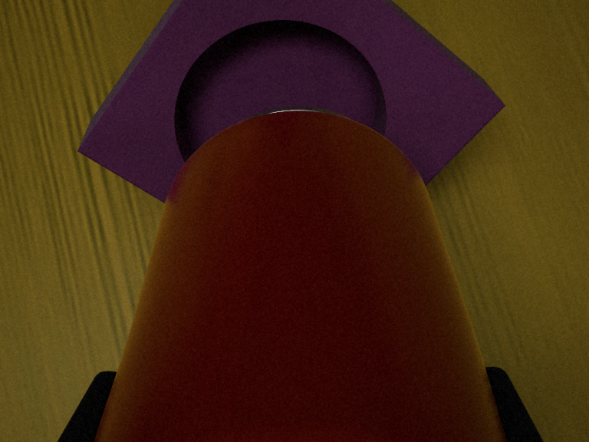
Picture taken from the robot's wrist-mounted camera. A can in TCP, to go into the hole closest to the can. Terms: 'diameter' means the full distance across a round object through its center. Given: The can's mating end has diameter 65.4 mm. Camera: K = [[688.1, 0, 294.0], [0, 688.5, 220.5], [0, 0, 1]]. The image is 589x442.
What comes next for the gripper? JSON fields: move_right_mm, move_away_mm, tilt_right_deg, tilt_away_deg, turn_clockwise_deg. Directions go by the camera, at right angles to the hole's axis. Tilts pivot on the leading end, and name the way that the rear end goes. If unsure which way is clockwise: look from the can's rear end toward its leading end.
{"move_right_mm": -1.7, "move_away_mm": -2.1, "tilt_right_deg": 4, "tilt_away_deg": 0, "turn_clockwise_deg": 0}
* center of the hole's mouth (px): (281, 125)
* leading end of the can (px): (297, 198)
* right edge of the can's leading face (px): (399, 188)
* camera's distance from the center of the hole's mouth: 21.8 cm
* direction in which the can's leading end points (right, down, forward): [0.00, -0.54, 0.84]
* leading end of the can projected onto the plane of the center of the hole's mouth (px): (287, 131)
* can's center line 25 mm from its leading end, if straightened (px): (304, 253)
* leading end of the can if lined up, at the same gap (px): (289, 193)
